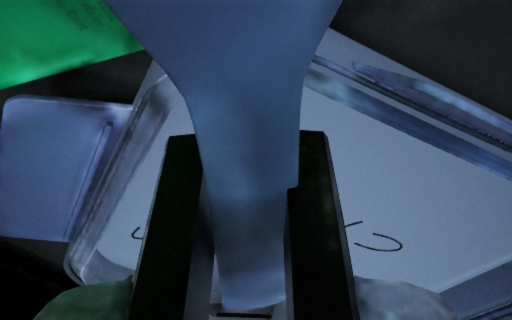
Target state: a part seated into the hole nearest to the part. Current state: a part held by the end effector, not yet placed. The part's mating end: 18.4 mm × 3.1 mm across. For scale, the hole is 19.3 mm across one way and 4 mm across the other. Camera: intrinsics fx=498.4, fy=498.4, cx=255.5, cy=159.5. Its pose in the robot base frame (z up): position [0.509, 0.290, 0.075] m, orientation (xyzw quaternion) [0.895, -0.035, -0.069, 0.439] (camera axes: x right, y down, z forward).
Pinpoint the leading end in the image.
[256, 304]
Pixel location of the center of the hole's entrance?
[241, 310]
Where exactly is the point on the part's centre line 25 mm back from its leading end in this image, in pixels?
[254, 281]
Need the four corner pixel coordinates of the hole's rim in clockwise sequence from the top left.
[209, 302], [273, 304], [273, 318], [208, 316]
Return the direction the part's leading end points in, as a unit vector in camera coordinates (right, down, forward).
[0.02, 0.47, 0.88]
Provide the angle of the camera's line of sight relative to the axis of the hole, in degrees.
7
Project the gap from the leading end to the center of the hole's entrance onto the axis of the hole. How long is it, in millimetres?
Unclear when looking along the axis: roughly 1 to 17 mm. A side view would settle it.
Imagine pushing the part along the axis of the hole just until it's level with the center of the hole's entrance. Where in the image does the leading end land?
[257, 307]
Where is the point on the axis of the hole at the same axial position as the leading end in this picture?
[240, 307]
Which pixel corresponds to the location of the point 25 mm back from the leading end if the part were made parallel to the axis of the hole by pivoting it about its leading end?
[255, 290]
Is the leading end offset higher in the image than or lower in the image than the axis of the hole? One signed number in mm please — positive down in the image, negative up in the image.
-1
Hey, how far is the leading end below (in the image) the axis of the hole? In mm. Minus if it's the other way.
-1
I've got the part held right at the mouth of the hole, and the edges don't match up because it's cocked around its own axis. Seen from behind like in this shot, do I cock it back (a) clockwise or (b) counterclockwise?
a
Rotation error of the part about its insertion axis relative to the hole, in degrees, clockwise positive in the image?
-12
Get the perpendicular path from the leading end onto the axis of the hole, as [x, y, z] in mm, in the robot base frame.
[-4.6, 0.3, 1.2]
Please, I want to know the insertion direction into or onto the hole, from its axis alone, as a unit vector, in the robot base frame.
[-0.13, -0.96, -0.24]
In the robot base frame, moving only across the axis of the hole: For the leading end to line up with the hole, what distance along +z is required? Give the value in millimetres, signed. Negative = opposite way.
1
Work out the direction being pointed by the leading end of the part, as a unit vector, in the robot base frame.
[-0.12, -0.98, -0.16]
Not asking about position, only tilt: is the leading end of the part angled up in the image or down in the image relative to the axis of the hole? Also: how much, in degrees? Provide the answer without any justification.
5 degrees down
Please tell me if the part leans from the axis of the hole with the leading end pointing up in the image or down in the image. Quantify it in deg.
5 degrees down
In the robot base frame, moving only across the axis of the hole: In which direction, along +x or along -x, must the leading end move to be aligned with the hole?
-x
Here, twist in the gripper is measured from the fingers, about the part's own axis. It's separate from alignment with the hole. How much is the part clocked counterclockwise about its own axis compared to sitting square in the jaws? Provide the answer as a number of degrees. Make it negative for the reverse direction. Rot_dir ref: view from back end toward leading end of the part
10
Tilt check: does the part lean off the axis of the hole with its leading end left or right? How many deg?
0 degrees
